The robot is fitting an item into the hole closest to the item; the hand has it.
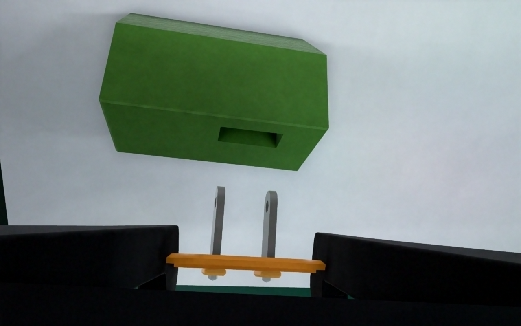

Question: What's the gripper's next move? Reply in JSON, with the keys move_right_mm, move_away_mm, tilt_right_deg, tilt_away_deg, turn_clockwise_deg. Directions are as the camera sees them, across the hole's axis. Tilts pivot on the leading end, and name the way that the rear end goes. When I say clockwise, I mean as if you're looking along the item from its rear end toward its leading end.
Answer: {"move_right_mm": 0.2, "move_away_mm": 10.3, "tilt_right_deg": 0, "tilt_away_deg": -8, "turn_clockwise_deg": -2}
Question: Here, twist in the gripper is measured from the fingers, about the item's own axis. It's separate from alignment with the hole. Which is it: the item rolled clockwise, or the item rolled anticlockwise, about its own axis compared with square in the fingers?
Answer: clockwise
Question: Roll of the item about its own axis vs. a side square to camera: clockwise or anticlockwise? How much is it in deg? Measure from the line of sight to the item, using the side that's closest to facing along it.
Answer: clockwise, 10°
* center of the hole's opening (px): (249, 137)
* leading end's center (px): (246, 189)
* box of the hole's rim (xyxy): [217, 126, 283, 147]
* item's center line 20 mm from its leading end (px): (242, 276)
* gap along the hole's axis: 18.7 mm
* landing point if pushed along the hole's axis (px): (250, 119)
